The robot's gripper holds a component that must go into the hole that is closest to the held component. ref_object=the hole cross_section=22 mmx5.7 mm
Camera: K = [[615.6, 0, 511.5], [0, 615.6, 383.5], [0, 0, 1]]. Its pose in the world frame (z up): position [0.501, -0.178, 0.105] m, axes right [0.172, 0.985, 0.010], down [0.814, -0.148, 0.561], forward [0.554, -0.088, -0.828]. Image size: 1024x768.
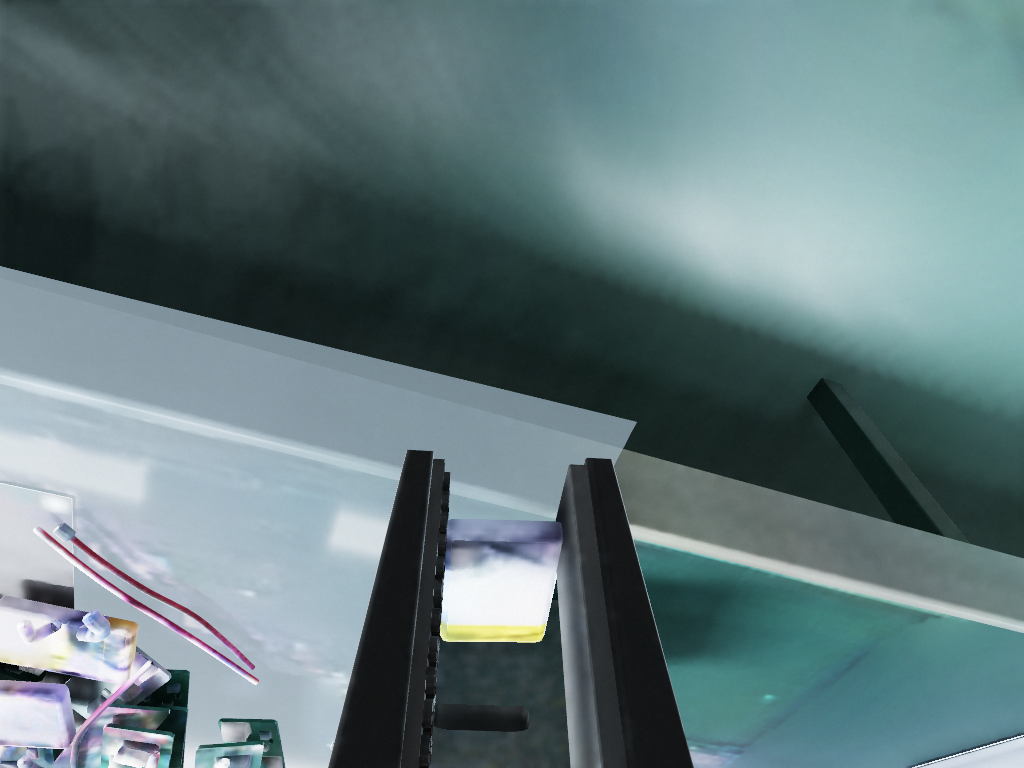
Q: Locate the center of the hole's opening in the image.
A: (481, 717)
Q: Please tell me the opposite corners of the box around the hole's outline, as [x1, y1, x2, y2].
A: [431, 703, 529, 731]
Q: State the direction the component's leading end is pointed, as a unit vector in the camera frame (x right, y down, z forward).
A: [-0.09, 0.81, 0.58]
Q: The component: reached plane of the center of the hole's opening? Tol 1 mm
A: no
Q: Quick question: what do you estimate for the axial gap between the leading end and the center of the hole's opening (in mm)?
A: 26.1 mm
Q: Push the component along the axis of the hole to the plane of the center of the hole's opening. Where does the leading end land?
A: (482, 702)
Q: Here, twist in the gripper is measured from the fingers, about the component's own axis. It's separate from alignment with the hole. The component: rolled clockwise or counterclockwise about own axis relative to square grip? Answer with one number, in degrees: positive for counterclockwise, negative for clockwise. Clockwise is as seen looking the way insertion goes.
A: 1
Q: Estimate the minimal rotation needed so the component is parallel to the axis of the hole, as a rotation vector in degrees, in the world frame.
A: [0, -2, -1]
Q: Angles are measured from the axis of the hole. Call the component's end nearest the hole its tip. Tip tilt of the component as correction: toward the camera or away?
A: As correction, the tip should be tilted 2° toward the camera.
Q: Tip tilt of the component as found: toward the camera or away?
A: As found, the tip is tilted 2° away from the camera.
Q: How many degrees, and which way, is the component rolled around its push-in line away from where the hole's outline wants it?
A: 2° counterclockwise.
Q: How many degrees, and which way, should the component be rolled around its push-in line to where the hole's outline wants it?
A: 2° clockwise.
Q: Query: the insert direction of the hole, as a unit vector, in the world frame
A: [0.96, -0.27, 0.00]
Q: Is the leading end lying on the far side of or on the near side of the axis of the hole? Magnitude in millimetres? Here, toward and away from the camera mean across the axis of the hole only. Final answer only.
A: far side, 3.4 mm
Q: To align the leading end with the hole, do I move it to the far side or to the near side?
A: near side
